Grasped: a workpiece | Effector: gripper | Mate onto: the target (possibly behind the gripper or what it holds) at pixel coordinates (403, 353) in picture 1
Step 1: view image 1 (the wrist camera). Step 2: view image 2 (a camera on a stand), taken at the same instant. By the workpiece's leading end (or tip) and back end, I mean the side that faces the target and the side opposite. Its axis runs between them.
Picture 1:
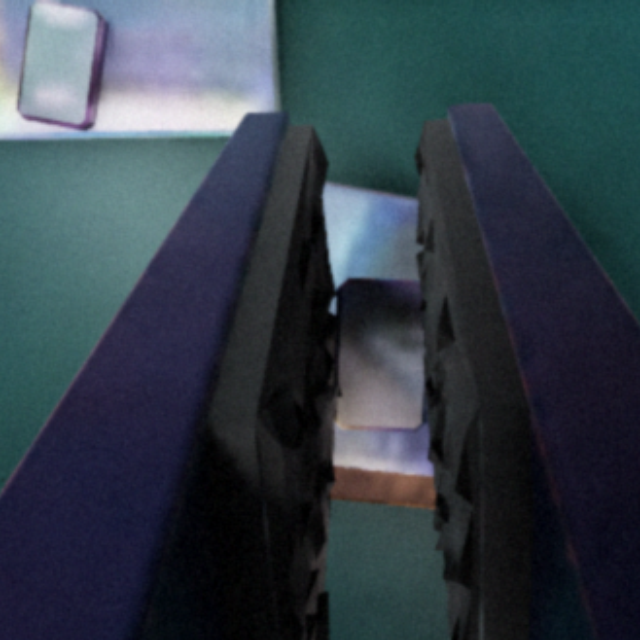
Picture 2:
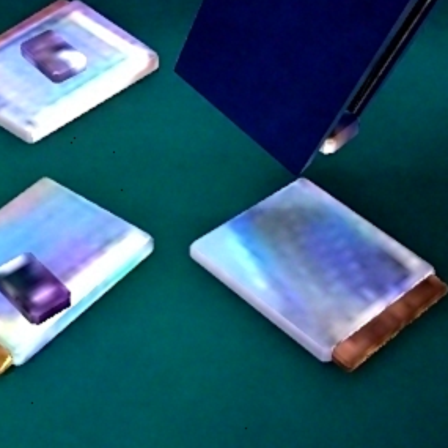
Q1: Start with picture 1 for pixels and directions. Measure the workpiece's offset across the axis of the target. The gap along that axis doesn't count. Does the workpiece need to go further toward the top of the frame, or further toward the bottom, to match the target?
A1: Further toward the bottom

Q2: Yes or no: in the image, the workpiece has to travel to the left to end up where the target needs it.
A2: No

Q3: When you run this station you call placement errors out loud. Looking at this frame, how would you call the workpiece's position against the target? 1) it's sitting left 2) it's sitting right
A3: 1

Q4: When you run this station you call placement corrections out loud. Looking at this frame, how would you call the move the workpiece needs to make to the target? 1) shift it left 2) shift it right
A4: 2
